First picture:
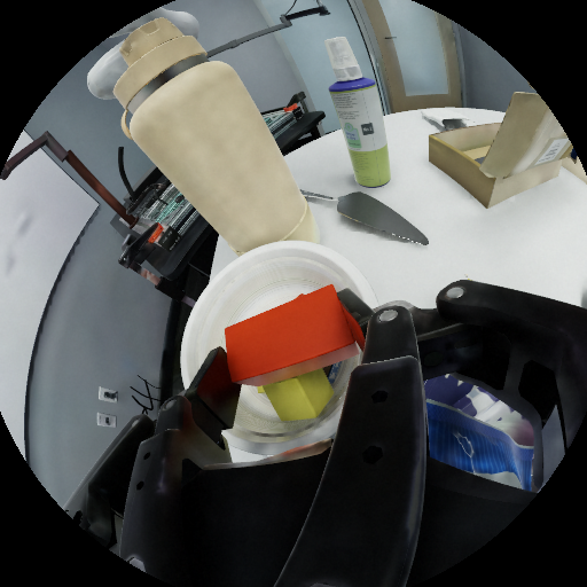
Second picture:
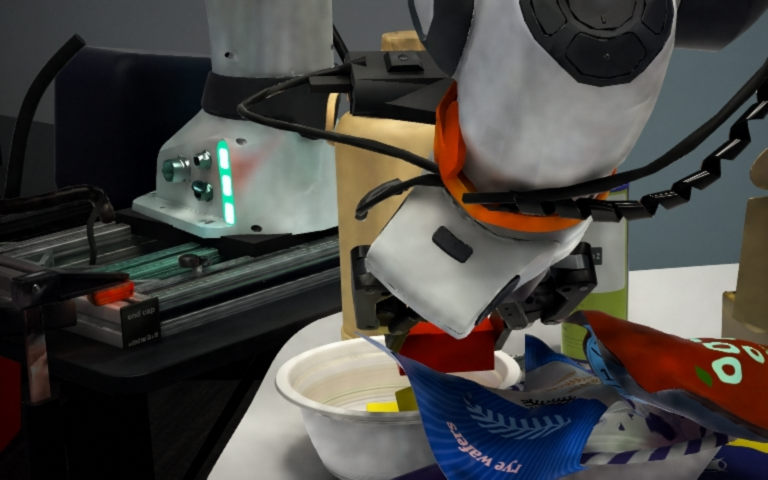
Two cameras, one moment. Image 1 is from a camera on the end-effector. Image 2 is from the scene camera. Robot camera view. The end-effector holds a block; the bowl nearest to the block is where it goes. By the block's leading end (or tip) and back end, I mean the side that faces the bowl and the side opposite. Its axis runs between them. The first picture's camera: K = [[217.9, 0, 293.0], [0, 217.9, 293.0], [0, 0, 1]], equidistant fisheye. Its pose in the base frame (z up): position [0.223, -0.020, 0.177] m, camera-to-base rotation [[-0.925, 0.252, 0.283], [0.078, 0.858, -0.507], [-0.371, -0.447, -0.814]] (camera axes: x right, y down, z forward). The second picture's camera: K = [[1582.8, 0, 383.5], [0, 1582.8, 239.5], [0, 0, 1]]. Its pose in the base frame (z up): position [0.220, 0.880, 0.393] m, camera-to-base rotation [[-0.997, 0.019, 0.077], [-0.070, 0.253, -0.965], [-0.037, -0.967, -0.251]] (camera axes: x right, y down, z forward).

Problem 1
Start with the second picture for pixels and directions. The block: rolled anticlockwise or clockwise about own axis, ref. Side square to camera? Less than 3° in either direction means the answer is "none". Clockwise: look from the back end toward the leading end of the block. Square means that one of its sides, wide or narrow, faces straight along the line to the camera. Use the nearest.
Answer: anticlockwise

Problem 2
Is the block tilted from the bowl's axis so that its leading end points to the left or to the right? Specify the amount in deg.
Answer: 0°

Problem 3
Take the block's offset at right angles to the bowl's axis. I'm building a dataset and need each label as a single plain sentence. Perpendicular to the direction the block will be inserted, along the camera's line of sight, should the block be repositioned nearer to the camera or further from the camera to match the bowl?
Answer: It should be repositioned further from the camera.
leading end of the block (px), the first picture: x=300, y=348
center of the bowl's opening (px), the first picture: x=259, y=334
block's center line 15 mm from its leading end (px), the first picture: x=289, y=341
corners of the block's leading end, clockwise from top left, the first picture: x=250, y=341, x=342, y=305, x=360, y=354, x=258, y=387
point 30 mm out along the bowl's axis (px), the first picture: x=232, y=317
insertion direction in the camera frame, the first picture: [0.37, 0.45, 0.81]
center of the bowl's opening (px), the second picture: x=397, y=372
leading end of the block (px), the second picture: x=444, y=365
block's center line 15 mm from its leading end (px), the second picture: x=444, y=342
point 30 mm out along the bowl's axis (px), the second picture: x=396, y=327
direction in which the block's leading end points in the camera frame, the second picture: [0.03, 0.97, 0.26]
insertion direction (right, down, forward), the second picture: [0.04, 0.97, 0.25]
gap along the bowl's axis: 10.2 mm
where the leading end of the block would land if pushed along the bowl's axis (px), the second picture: x=445, y=381
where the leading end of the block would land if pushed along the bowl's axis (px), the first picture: x=306, y=352
